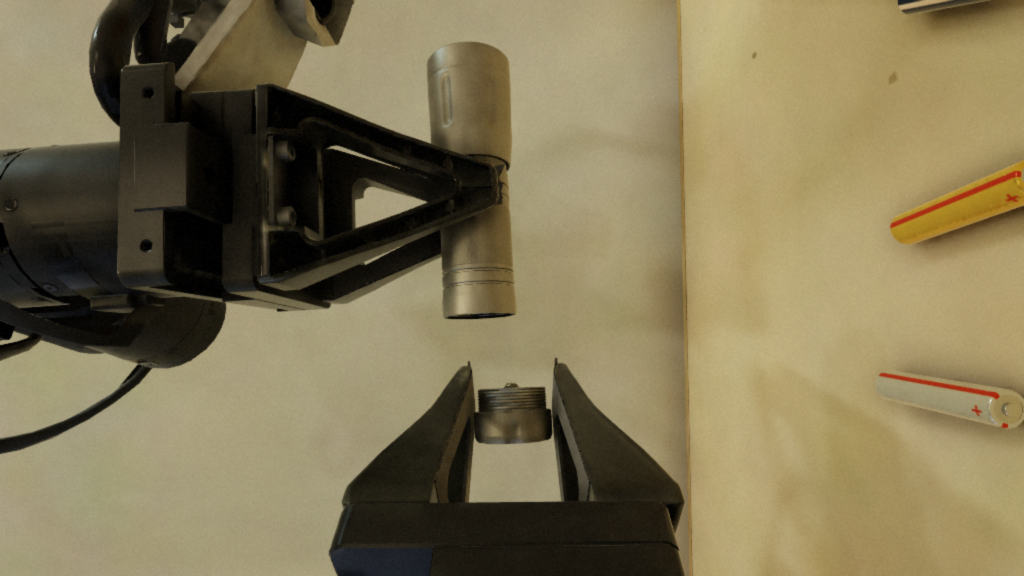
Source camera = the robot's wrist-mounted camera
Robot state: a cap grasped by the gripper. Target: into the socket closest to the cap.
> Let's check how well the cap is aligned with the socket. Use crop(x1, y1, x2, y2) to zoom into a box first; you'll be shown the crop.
crop(420, 260, 620, 460)
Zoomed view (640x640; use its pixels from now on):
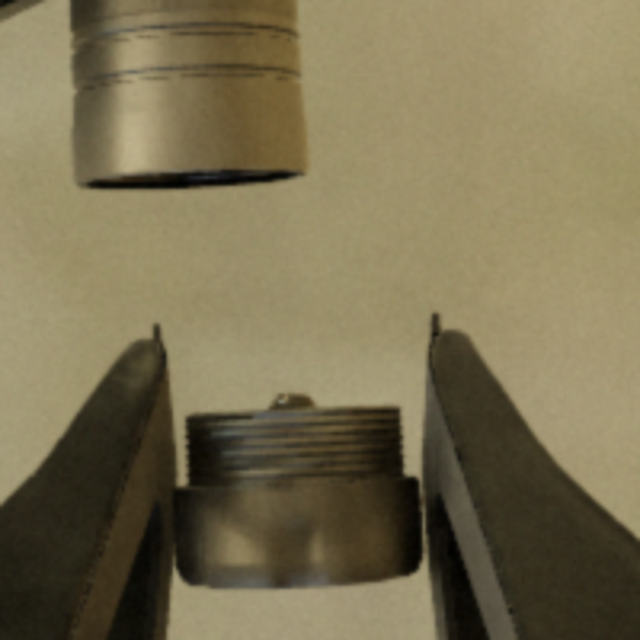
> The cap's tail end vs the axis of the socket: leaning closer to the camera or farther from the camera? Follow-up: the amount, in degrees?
closer, 4.6°
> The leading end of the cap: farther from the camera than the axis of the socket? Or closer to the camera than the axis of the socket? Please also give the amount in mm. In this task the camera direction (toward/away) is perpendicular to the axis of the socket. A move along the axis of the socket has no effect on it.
Hard to tell from this view: somewhere between 16.0 mm closer and 4.0 mm farther. I'd look again from closer, or from another side.
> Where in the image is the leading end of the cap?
(292, 392)
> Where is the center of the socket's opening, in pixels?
(192, 180)
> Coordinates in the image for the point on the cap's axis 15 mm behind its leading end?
(298, 535)
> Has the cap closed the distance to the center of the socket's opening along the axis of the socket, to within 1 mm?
no
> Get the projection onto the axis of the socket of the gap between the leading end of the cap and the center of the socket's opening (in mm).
23.9 mm
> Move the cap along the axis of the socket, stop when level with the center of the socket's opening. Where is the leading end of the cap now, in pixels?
(280, 173)
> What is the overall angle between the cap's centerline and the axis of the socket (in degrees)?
4.7°
